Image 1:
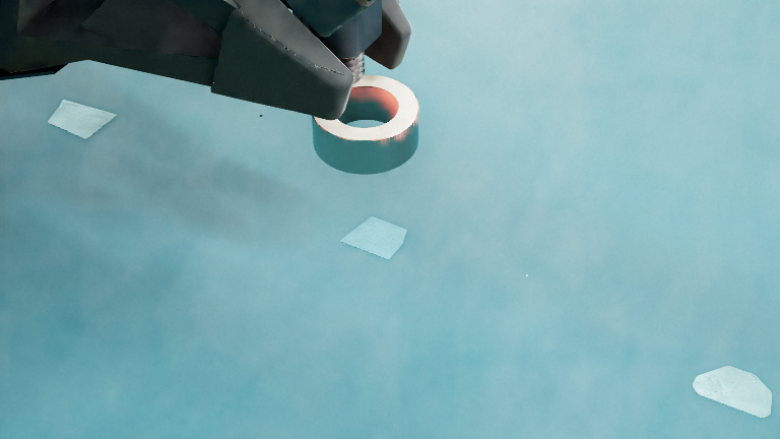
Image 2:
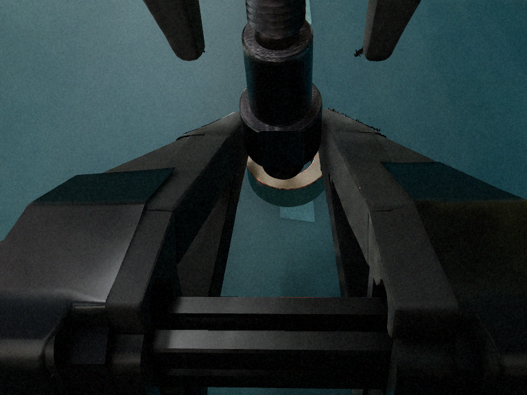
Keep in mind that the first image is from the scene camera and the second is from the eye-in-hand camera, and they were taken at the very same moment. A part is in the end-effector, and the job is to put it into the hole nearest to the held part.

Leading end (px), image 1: [340, 75]
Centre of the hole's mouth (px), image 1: [365, 106]
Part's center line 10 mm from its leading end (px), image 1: [339, 40]
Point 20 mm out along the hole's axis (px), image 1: [363, 35]
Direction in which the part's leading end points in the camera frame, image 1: [0.00, 0.74, 0.67]
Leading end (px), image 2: [282, 164]
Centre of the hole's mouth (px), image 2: [288, 152]
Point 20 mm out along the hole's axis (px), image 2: [286, 109]
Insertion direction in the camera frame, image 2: [0.05, 0.51, 0.86]
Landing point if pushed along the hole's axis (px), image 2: [283, 174]
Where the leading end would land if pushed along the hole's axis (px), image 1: [341, 93]

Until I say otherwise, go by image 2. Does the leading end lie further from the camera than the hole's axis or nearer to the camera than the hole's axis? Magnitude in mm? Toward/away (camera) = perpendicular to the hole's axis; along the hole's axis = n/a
Nearer, 7 mm

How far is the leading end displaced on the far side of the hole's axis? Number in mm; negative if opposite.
-7

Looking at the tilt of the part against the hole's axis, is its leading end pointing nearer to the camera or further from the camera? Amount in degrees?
0°

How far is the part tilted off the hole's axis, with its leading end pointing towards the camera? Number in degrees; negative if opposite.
0
